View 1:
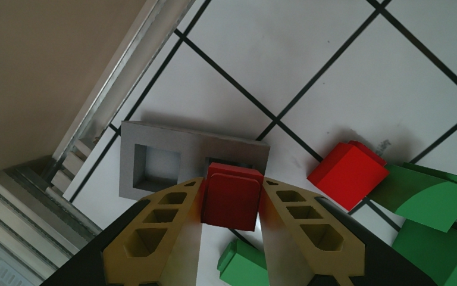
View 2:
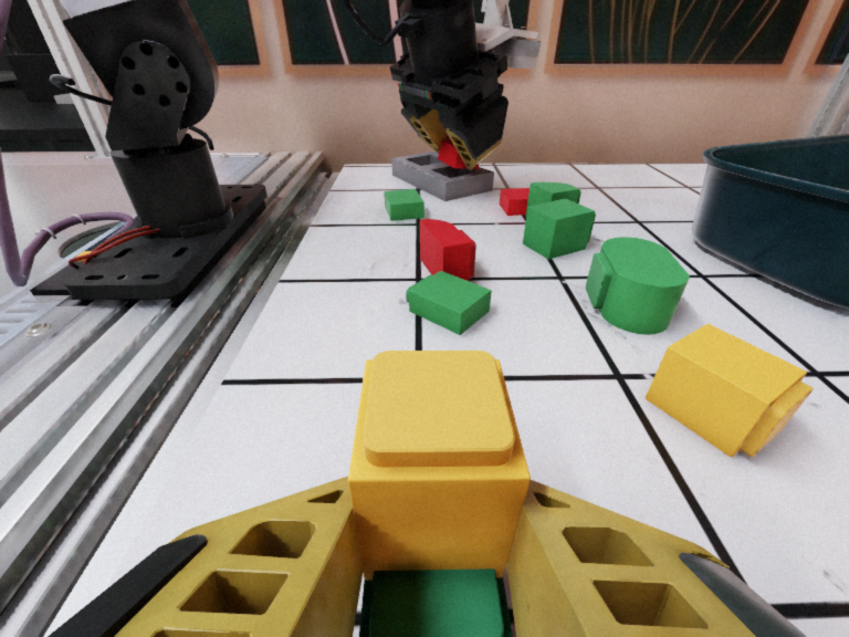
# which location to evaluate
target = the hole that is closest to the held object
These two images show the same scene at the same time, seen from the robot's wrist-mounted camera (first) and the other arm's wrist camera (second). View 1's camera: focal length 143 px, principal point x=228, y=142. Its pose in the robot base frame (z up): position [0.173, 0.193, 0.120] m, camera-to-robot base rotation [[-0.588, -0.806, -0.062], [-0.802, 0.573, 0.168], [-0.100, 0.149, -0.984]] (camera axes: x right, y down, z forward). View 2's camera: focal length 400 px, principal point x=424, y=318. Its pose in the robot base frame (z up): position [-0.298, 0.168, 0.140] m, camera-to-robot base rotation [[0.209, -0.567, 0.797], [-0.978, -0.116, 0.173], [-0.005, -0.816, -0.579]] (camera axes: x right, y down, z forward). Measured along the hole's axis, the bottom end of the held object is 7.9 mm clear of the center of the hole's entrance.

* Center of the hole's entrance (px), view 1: x=226, y=184
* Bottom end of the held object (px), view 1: x=230, y=188
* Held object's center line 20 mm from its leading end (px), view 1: x=231, y=200
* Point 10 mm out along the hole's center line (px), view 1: x=224, y=190
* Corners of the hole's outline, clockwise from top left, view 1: x=205, y=156, x=255, y=165, x=246, y=211, x=199, y=201
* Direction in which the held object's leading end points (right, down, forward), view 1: [-0.01, 0.00, 1.00]
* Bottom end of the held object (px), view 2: x=457, y=164
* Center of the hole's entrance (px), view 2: x=454, y=171
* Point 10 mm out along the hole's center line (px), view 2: x=454, y=161
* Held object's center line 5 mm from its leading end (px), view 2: x=458, y=159
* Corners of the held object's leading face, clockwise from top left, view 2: x=437, y=159, x=460, y=160, x=478, y=169, x=454, y=168
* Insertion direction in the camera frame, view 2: [0.01, 0.82, 0.58]
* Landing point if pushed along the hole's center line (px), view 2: x=457, y=171
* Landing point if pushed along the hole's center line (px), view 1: x=231, y=183
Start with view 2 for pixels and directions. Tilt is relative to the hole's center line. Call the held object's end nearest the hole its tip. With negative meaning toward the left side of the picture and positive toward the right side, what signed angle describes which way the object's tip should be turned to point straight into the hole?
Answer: +10°
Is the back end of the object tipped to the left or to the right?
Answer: right
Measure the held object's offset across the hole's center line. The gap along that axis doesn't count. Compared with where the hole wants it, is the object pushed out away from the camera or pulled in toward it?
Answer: Pulled in
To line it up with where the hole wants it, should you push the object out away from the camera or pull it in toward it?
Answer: Push out
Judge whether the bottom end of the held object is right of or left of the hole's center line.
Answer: Right
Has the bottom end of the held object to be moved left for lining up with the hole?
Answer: Yes
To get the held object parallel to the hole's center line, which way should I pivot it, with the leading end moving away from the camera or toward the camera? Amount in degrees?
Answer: Away, 2°
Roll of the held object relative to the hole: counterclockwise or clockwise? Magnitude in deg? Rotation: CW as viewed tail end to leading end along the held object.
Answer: 0°
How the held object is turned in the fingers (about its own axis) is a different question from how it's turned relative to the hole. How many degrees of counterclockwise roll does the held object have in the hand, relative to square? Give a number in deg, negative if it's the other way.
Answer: -10
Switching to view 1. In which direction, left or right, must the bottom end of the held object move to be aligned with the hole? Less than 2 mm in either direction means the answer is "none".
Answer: Left
